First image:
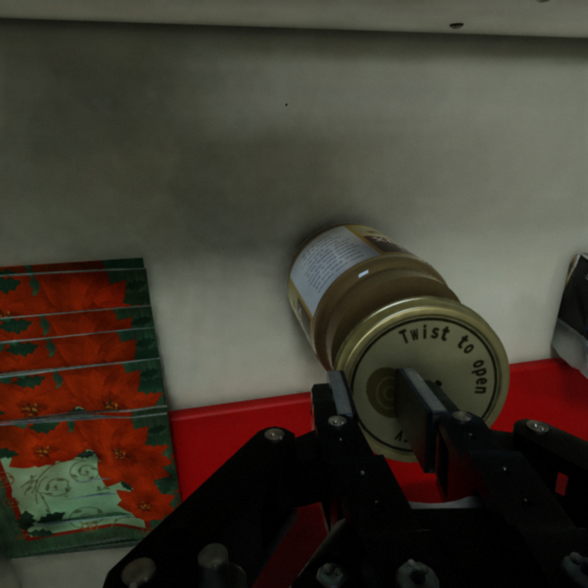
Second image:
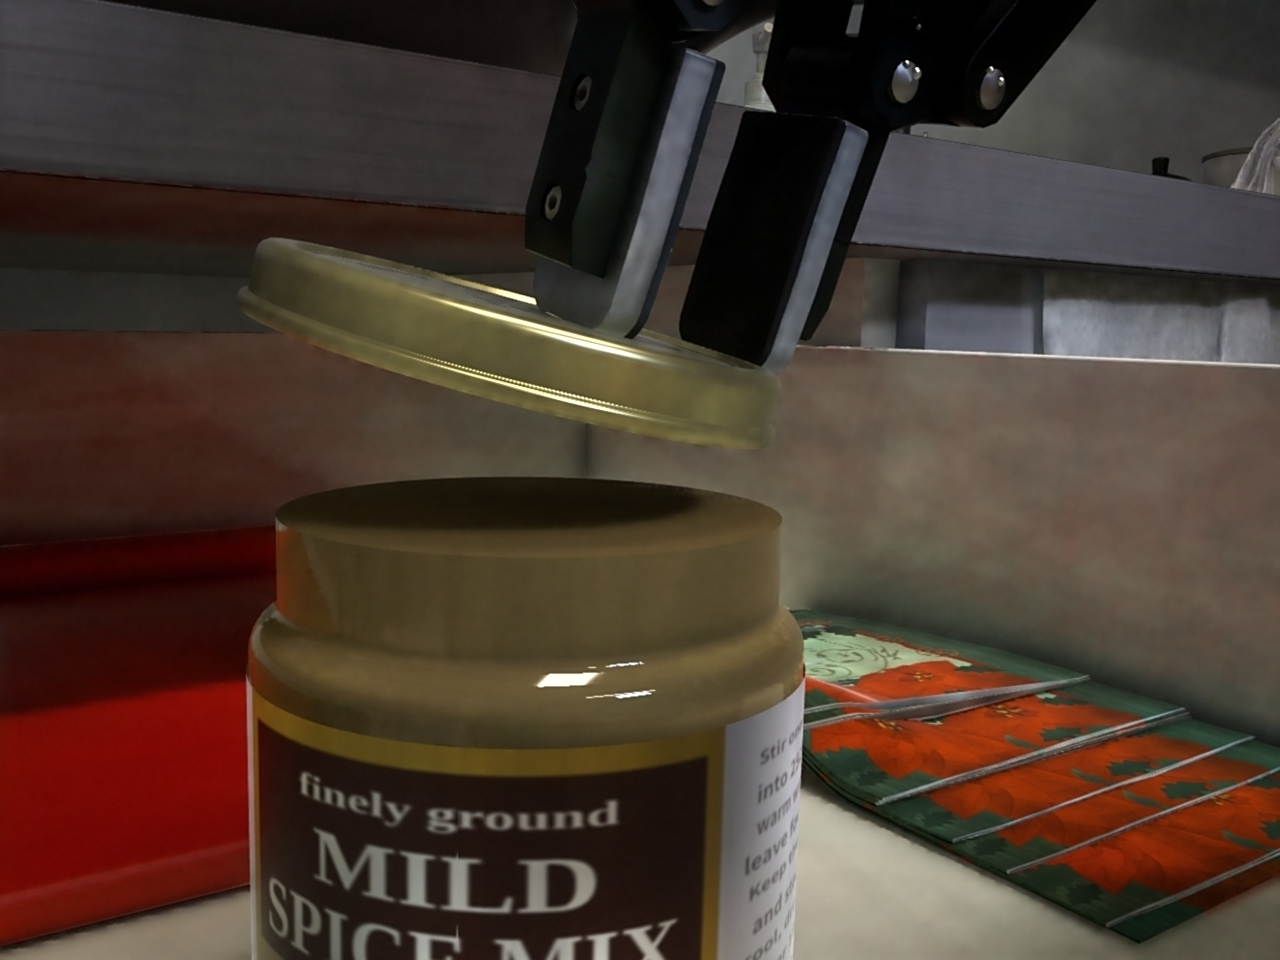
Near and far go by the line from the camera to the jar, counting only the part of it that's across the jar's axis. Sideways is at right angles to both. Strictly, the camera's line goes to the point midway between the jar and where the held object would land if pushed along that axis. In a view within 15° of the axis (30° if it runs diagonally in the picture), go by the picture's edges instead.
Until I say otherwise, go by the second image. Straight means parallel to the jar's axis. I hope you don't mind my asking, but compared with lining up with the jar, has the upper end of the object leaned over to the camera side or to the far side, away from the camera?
Camera side

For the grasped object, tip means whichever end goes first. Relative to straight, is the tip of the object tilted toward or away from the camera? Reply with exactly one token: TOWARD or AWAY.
AWAY

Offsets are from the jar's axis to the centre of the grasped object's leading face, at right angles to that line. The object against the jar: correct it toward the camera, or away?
toward the camera

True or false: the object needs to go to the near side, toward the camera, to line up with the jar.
True

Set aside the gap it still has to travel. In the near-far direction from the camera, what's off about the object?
It's too far from the camera.

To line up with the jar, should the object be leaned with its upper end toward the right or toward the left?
Its upper end should be leaned toward the left.

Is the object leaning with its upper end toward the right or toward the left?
Its upper end is leaning toward the right.

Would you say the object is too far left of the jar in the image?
Yes

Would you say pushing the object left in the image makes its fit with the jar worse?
Yes

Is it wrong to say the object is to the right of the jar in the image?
Yes
